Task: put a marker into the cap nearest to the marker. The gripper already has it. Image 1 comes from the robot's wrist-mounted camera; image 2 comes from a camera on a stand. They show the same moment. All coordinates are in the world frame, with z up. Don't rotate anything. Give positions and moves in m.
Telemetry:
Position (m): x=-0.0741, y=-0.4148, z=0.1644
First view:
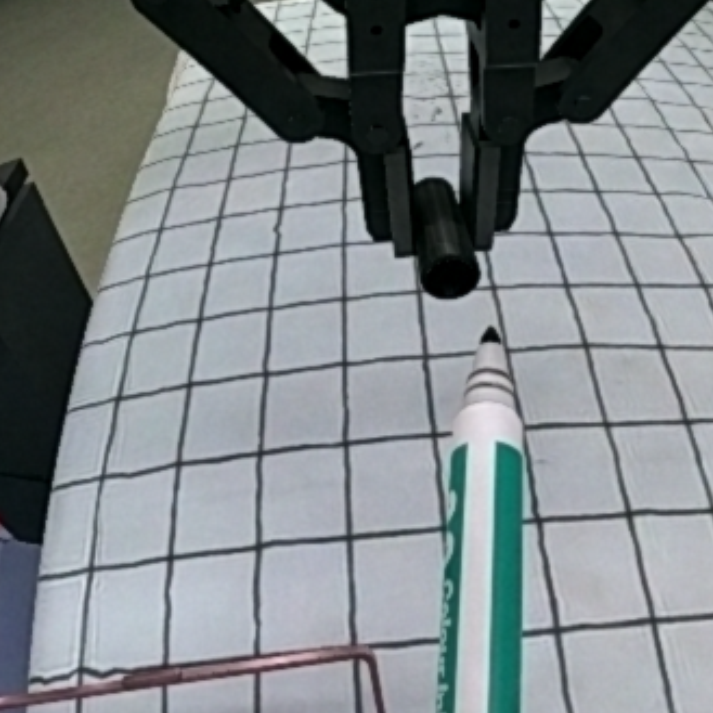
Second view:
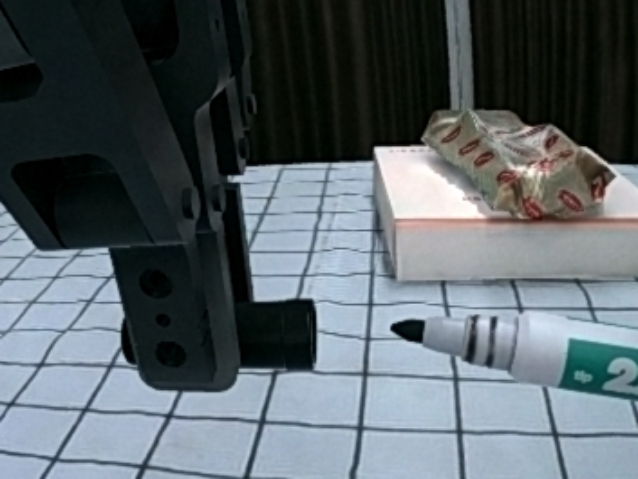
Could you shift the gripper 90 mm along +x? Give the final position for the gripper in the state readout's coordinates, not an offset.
x=0.0159, y=-0.4148, z=0.1644
